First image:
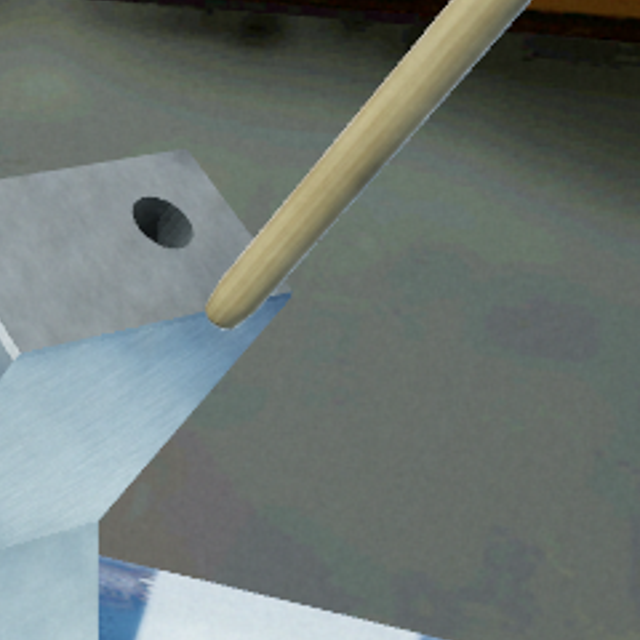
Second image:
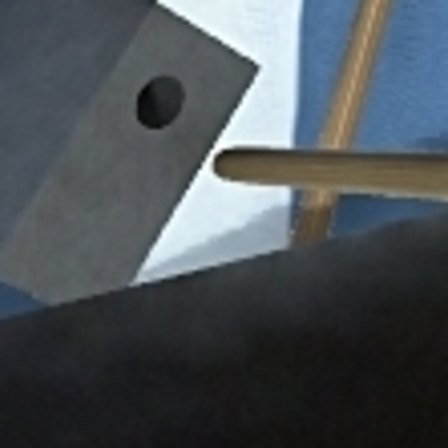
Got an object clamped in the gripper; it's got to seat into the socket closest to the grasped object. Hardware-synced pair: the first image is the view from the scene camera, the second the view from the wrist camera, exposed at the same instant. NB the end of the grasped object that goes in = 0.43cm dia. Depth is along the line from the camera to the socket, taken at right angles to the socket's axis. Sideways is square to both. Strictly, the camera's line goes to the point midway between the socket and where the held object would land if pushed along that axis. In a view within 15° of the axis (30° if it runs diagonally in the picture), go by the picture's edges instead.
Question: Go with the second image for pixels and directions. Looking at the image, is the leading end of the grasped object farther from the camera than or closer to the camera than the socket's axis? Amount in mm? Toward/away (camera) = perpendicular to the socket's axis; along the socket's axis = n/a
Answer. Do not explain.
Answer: Farther, 10.9 mm
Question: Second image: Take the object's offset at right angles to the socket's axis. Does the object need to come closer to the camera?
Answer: Yes.
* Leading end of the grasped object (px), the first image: (216,321)
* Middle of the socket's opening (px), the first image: (163,222)
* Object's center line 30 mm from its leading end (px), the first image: (454,43)
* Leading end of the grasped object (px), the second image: (220,163)
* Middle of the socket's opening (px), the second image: (160,102)
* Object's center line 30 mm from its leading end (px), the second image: (395,173)
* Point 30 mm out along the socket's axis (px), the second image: (320,200)
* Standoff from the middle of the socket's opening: 0.5 mm
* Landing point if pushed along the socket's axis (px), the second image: (217,161)
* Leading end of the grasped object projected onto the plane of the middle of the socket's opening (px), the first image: (212,325)
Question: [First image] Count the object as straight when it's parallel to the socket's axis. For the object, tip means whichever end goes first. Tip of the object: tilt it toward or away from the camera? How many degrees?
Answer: Away, 17°
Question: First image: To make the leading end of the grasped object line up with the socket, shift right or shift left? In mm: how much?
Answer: Left, 8.6 mm
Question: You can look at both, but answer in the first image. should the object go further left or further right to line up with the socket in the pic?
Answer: further left
